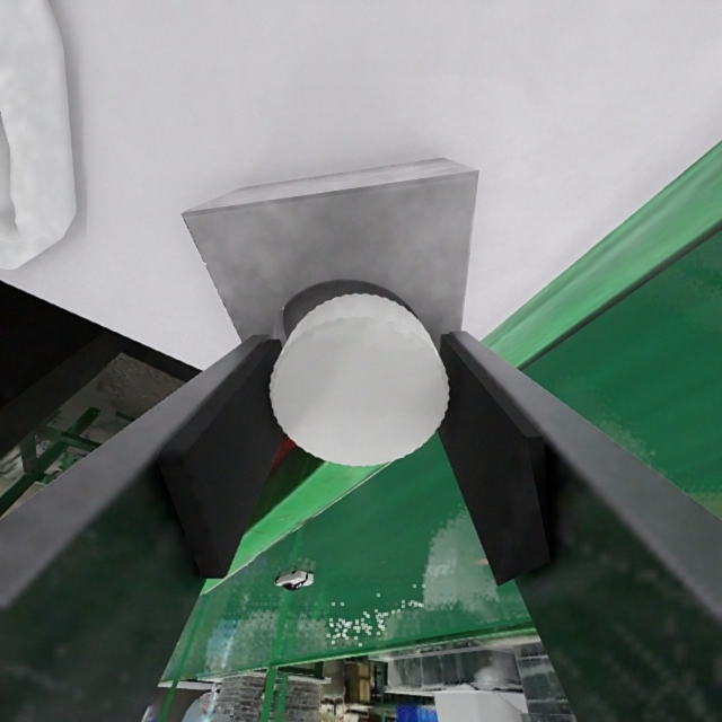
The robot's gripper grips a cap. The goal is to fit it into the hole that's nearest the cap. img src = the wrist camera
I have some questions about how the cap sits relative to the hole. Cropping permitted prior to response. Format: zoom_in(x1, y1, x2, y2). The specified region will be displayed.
zoom_in(150, 130, 520, 500)
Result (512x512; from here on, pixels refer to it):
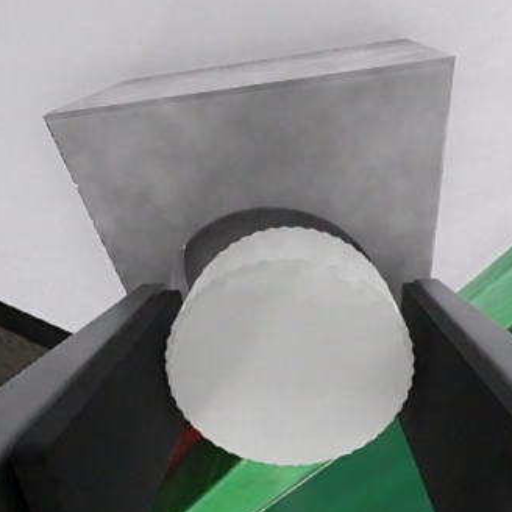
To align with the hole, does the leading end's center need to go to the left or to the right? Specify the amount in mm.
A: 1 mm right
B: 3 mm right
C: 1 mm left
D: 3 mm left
D
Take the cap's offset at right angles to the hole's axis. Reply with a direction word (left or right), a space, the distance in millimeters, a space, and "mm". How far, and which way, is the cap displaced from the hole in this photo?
right 3 mm
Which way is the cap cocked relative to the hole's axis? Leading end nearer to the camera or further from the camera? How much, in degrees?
11.7° further
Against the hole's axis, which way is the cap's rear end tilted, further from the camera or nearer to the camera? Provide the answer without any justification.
Nearer
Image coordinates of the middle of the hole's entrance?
(274, 306)
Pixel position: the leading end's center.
(290, 324)
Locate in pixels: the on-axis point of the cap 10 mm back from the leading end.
(290, 351)
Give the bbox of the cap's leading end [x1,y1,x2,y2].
[192, 225, 390, 402]
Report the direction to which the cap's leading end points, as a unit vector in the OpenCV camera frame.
[0.01, -0.46, 0.89]
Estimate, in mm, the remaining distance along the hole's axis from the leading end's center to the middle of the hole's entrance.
5 mm
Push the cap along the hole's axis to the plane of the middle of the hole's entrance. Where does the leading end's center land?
(291, 307)
